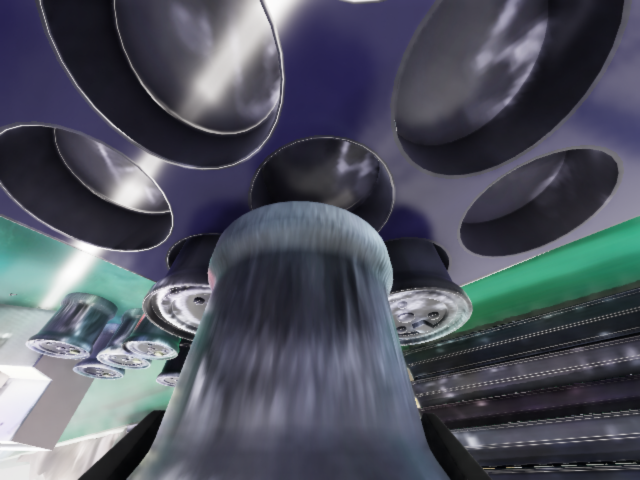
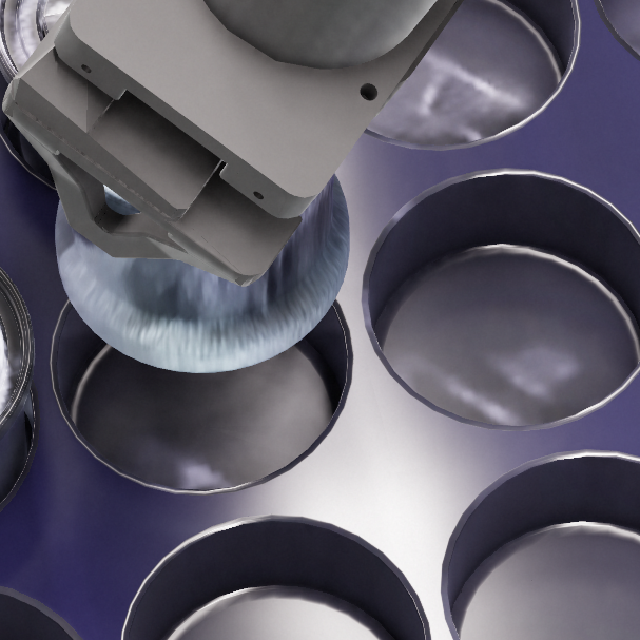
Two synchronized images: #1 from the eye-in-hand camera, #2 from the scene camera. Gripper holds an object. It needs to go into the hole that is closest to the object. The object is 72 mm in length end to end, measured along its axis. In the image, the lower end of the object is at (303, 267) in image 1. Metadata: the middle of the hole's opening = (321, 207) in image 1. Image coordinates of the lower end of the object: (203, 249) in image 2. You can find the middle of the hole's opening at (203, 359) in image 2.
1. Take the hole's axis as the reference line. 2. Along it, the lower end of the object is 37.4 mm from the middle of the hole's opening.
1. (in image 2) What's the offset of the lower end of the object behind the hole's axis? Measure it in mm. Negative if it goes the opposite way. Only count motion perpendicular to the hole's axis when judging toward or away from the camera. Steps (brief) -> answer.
Image 2: leading end at (203, 249), hole at (203, 359)
Image 1: leading end at (303, 267), hole at (321, 207)
Let g be the gap along the axis, d the offset away from image 2's camera, and s the offset to the right in image 2
s ≈ 1.4 mm
In image 2 it looks 26.7 mm out along the axis: 0.5 g + 0.86 d = 26.7
In image 1 it looks -8.7 mm across the axis (right is positive): -0.87 d - 0.49 s = -8.7
Solving: g = 37.6 mm, d = 9.2 mm
Answer: 9.2
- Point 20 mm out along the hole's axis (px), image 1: (322, 233)
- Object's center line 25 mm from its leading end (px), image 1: (300, 323)
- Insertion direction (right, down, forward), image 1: [-0.01, -0.70, 0.71]
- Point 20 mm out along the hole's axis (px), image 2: (201, 318)
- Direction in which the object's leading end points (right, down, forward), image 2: [-0.03, 0.50, 0.86]
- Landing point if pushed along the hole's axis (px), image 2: (207, 327)
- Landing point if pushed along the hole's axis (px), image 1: (305, 212)
